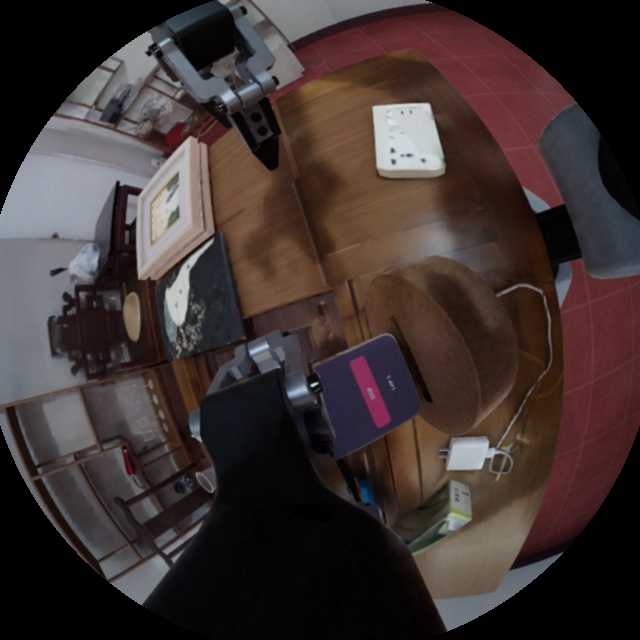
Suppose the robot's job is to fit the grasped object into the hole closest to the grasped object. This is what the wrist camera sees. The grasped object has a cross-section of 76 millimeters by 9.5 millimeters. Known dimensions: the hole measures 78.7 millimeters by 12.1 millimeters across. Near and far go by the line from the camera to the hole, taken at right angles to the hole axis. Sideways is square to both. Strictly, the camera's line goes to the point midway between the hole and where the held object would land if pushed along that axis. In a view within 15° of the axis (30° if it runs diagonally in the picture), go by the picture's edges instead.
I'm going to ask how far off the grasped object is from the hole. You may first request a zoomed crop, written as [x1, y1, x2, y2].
[300, 270, 490, 460]
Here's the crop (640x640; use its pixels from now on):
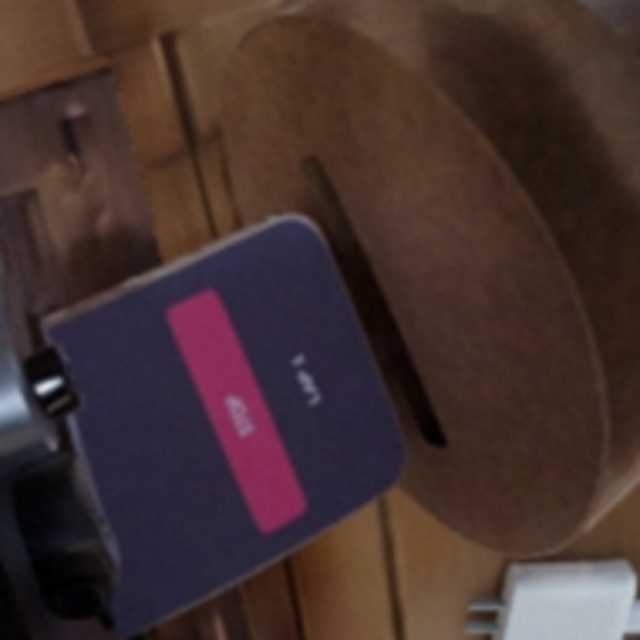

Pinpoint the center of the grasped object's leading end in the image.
(363, 339)

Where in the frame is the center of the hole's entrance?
(377, 307)

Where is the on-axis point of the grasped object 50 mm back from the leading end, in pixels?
(187, 435)

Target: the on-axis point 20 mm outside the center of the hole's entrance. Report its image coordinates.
(308, 349)

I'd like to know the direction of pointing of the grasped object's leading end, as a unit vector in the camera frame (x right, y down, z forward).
[0.90, -0.37, 0.21]

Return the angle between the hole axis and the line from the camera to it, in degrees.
66°

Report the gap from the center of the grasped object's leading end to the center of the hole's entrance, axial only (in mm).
3.1 mm

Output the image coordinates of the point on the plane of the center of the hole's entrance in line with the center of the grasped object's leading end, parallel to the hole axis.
(373, 333)

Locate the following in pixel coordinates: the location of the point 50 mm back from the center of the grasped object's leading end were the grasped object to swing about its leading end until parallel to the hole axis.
(187, 441)

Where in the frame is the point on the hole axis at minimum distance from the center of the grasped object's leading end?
(367, 313)

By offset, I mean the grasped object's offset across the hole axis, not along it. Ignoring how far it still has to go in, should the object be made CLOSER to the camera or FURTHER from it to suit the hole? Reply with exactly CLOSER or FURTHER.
CLOSER

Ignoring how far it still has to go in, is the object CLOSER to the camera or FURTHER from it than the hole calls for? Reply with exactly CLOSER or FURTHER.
FURTHER

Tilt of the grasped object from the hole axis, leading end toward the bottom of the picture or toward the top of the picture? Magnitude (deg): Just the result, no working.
down, 1°

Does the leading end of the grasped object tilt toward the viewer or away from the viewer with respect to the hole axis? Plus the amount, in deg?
away, 4°

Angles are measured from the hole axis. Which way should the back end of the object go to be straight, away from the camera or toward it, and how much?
Away from the camera, 4 degrees.
